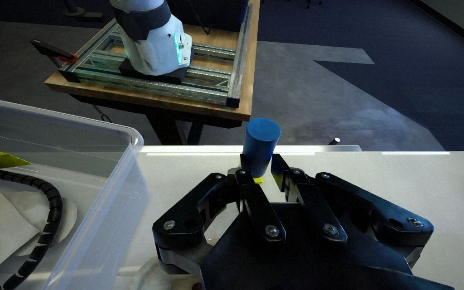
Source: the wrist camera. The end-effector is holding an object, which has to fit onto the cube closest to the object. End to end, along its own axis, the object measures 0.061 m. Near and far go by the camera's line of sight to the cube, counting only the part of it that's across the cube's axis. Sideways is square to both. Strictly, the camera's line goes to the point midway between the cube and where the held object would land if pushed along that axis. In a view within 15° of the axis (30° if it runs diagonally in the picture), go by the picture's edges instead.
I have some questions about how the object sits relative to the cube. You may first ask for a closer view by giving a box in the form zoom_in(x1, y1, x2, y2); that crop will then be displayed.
zoom_in(210, 100, 310, 200)
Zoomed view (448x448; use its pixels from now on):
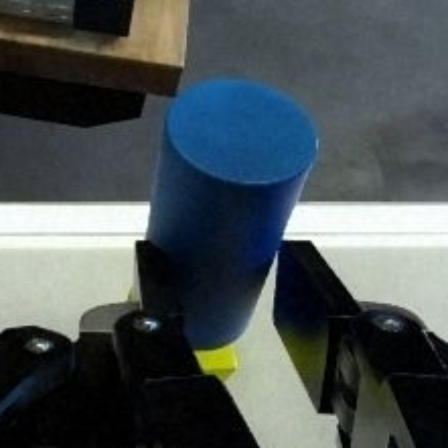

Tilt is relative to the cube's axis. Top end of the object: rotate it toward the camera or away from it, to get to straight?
Toward

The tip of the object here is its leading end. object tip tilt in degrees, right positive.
6

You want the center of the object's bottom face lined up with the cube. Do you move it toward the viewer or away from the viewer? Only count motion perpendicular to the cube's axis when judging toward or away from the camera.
Away

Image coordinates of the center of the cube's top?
[183, 326]

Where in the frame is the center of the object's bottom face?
[193, 300]

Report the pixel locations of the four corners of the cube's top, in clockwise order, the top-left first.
[129, 285], [219, 279], [239, 369], [143, 377]

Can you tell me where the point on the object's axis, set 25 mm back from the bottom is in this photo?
[211, 240]

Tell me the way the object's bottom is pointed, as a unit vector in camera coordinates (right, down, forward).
[-0.07, 0.65, 0.76]
